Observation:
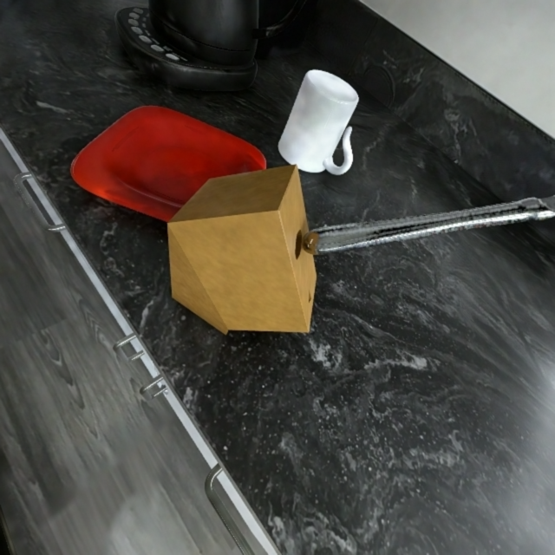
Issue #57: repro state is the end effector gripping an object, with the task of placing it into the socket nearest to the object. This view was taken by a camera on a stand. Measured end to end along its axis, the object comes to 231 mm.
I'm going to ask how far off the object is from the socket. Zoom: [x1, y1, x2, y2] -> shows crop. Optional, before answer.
[250, 100, 460, 310]
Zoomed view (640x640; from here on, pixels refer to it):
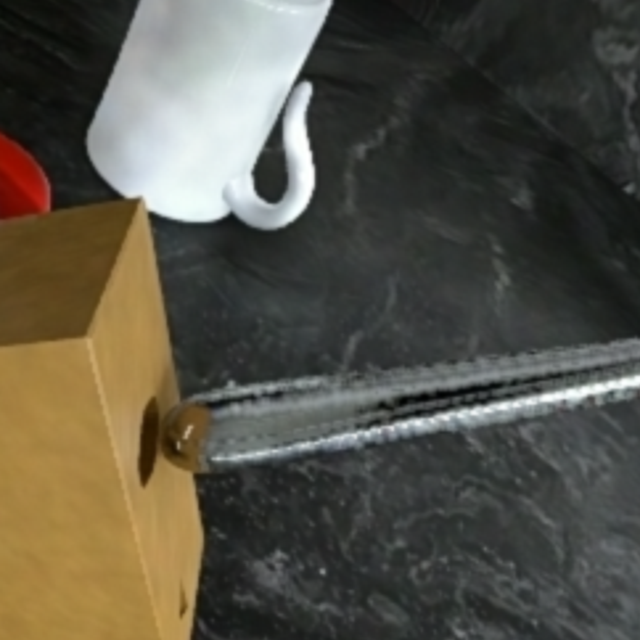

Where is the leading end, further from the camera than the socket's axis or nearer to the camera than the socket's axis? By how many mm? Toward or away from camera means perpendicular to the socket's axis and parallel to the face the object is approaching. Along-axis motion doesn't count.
Can't tell exactly from this view: probably between 1.0 mm further and 11.0 mm further. A closer look or another angle would help.

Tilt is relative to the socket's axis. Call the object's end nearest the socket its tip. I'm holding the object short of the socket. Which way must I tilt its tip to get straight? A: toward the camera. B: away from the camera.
B

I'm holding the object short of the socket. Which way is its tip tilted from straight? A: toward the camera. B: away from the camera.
A

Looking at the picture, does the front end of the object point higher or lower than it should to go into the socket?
lower

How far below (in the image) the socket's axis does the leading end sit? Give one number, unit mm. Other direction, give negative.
-0.1

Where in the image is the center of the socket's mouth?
(149, 440)

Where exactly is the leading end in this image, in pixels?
(158, 439)

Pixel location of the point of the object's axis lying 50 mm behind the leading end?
(439, 396)

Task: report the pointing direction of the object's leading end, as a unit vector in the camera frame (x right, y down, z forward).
[-0.97, 0.12, 0.23]

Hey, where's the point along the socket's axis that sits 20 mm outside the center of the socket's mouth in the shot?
(260, 432)

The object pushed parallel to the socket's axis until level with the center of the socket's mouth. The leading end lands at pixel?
(156, 439)
